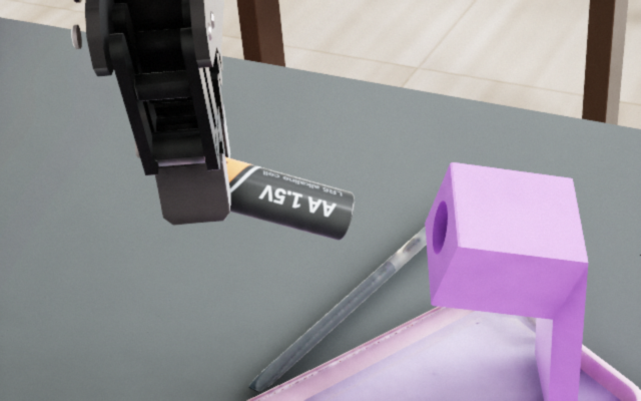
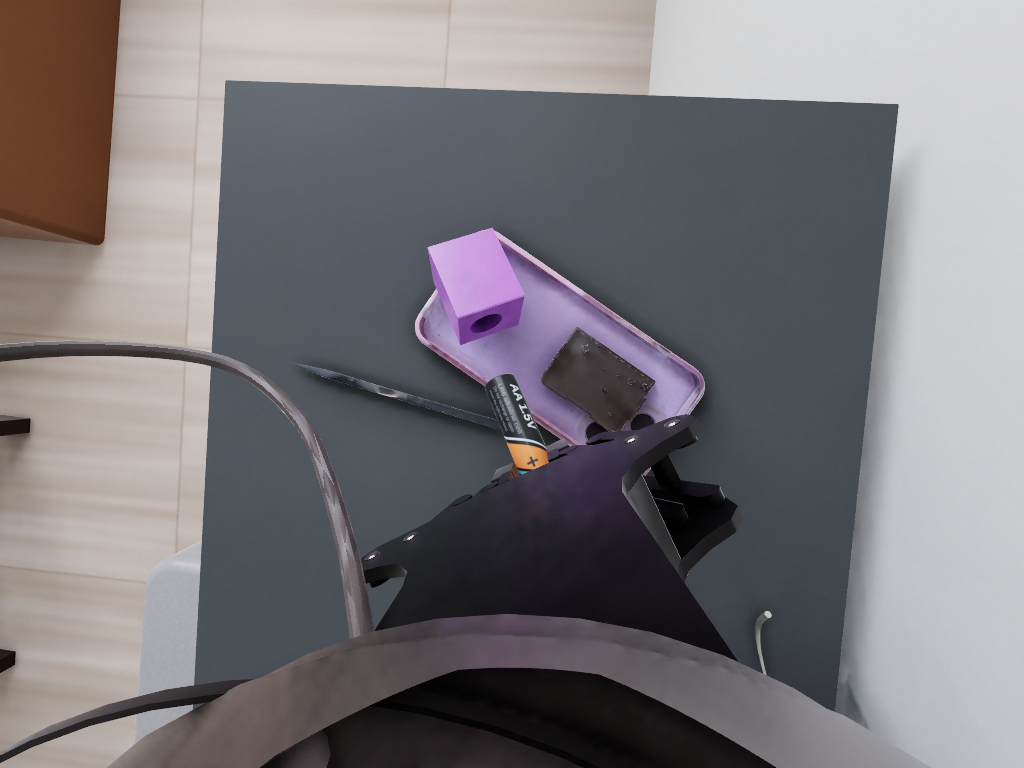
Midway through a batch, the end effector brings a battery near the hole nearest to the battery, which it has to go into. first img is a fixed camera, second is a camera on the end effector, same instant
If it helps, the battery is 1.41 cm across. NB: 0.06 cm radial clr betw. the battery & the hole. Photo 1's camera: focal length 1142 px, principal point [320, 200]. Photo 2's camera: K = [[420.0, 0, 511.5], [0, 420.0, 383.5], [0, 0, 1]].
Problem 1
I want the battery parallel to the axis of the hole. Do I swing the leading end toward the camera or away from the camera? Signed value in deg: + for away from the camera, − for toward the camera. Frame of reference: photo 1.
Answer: -6
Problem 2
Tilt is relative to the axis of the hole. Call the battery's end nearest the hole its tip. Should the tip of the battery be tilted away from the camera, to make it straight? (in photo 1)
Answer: No
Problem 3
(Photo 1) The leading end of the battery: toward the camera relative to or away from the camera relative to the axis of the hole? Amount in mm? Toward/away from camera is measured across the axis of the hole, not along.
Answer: 6.6 mm away
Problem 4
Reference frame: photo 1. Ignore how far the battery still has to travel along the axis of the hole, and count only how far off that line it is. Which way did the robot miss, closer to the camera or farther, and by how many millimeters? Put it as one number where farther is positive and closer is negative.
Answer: +6.6 mm
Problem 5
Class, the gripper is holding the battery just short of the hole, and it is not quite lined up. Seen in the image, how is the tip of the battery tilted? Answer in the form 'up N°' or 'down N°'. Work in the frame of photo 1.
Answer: down 8°
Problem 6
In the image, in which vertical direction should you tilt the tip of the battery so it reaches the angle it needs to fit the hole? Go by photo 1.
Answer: Up
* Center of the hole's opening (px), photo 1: [439, 227]
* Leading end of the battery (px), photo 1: [346, 216]
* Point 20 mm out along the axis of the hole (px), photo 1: [370, 218]
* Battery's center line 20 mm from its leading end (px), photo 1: [280, 198]
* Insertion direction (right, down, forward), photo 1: [0.98, 0.13, 0.15]
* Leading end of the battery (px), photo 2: [499, 381]
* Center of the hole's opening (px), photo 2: [486, 323]
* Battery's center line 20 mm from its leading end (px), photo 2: [516, 422]
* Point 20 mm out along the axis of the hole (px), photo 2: [503, 363]
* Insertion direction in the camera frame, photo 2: [-0.39, -0.88, 0.26]
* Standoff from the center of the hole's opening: 25.5 mm
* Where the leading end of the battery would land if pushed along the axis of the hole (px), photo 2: [477, 331]
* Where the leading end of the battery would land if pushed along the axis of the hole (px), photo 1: [434, 227]
